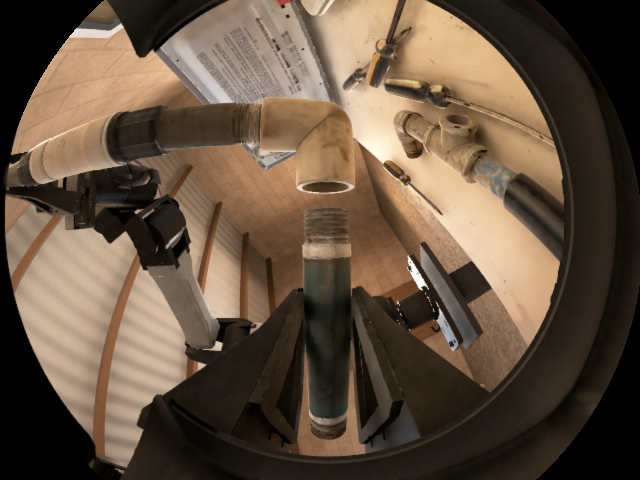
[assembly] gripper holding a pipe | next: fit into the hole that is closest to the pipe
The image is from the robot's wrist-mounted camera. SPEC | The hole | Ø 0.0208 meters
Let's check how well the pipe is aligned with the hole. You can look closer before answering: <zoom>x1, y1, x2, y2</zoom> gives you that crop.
<zoom>210, 90, 440, 320</zoom>
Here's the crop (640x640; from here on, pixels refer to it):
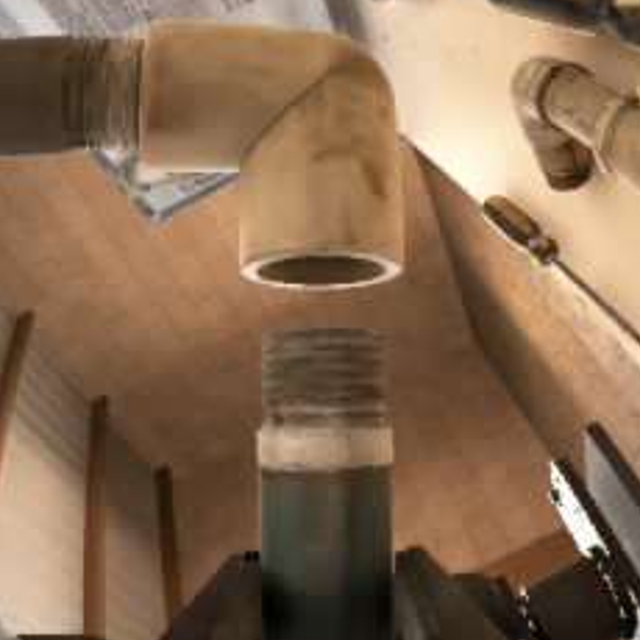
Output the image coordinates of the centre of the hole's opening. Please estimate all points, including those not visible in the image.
x=321, y=272
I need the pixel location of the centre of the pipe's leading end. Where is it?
x=323, y=337
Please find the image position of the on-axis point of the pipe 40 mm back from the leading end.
x=327, y=587
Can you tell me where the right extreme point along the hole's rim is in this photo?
x=385, y=271
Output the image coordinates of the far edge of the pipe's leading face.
x=323, y=345
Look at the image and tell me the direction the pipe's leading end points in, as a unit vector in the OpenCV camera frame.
[-0.02, -1.00, 0.01]
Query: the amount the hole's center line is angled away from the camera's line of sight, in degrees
77°
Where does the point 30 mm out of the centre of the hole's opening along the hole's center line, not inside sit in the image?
x=324, y=453
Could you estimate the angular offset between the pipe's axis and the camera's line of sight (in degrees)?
82°
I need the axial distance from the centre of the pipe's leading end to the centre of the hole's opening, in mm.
11.4 mm
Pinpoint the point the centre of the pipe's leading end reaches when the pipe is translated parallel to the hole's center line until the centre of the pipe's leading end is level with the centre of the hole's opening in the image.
x=321, y=267
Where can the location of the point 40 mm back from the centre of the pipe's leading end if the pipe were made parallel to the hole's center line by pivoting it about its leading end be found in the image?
x=325, y=586
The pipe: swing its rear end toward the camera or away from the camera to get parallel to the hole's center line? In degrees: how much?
Away, 1°
